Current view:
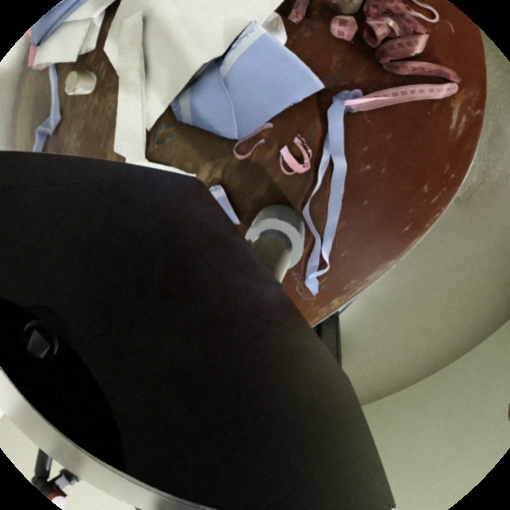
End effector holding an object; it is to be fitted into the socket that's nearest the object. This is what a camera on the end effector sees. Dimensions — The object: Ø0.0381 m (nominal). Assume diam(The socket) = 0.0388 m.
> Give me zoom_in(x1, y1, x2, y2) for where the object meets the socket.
zoom_in(220, 190, 320, 290)
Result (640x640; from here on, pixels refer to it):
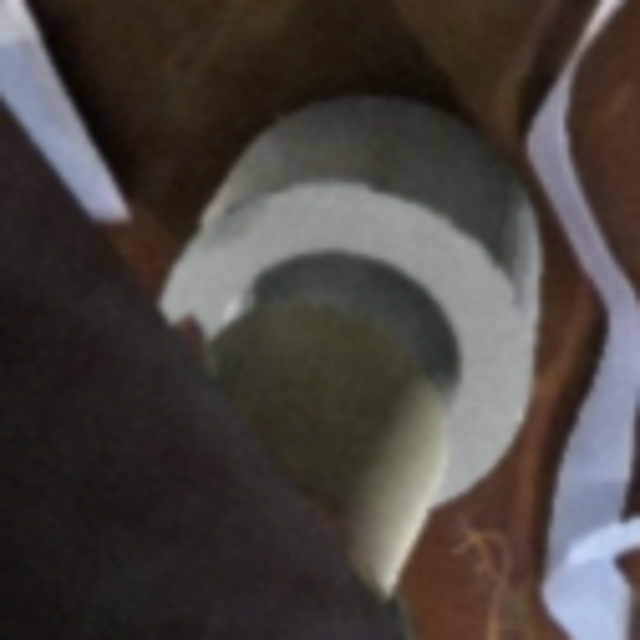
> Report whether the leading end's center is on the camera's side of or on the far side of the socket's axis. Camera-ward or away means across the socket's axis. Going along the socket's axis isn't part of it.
Camera's side
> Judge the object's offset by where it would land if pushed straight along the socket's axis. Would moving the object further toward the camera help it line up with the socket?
No
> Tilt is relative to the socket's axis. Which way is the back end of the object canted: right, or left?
It's canted left.
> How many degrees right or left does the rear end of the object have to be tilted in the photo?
8° right.
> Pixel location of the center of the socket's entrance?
(339, 363)
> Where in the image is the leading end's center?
(319, 420)
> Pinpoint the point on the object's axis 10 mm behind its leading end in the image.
(296, 455)
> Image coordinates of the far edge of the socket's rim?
(307, 459)
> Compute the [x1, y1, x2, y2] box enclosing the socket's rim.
[220, 250, 461, 466]
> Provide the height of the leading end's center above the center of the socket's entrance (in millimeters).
26.0 mm
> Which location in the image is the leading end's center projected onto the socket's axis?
(311, 448)
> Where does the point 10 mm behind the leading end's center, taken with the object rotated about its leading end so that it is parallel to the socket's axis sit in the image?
(306, 457)
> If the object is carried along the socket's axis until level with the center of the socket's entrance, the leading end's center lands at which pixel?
(346, 336)
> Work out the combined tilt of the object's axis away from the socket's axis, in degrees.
8 degrees
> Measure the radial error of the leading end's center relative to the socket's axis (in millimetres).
4.9 mm
